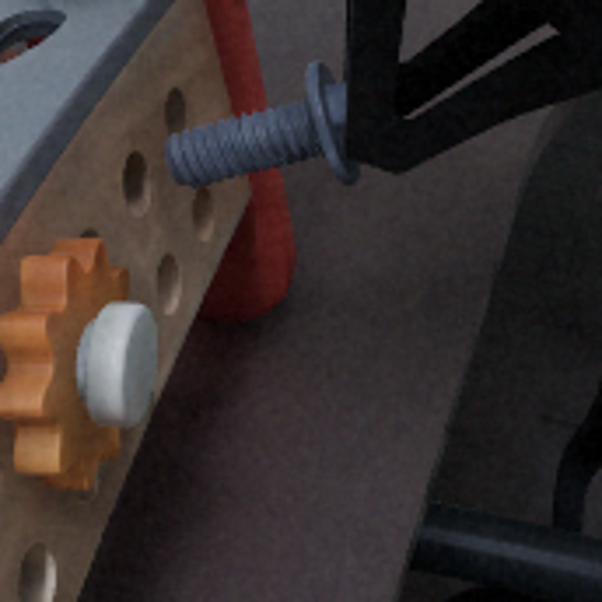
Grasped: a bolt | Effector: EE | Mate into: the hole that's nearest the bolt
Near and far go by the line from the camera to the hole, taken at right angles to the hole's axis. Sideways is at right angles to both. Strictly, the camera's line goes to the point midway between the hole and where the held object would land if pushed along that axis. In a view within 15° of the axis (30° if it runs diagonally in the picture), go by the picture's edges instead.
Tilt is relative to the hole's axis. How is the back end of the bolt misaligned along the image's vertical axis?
Tilted up
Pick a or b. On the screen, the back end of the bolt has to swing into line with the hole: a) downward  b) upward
a
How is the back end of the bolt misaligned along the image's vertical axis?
Tilted up
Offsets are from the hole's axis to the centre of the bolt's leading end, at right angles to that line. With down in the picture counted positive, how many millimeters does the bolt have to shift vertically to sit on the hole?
5 mm
